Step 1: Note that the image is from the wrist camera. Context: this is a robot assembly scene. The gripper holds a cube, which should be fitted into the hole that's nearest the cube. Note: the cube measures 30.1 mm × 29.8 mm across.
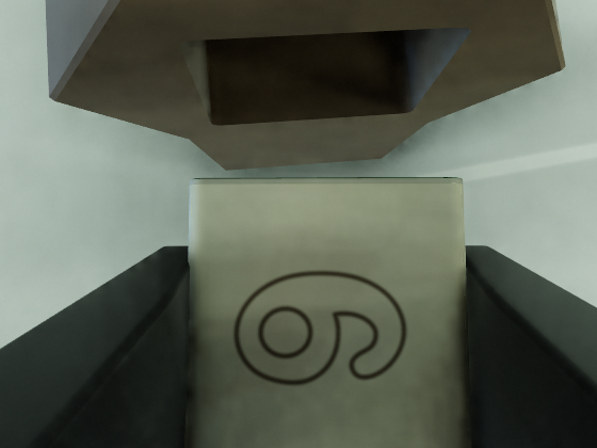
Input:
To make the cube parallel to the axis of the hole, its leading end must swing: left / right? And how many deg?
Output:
left, 5.3°

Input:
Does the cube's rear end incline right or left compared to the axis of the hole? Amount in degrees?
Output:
left, 5.3°

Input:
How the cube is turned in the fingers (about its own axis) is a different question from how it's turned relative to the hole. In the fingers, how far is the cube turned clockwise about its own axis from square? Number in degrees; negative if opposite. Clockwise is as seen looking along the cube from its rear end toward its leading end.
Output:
-2.7

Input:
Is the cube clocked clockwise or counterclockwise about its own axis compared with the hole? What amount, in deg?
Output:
counterclockwise, 5.2°

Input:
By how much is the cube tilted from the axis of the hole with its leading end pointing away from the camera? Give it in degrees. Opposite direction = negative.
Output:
-0.4

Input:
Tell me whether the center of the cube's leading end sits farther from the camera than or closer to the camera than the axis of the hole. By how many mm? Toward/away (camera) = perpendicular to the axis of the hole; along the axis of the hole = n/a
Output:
closer, 0.1 mm
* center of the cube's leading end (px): (328, 196)
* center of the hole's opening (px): (320, 85)
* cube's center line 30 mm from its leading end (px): (328, 433)
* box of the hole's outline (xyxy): [177, 26, 475, 126]
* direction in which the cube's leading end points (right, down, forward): [-0.01, -0.99, 0.12]
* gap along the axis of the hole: 15.3 mm
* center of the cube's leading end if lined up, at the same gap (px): (331, 196)
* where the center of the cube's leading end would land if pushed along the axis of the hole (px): (317, 85)
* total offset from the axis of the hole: 0.4 mm
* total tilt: 5.3°
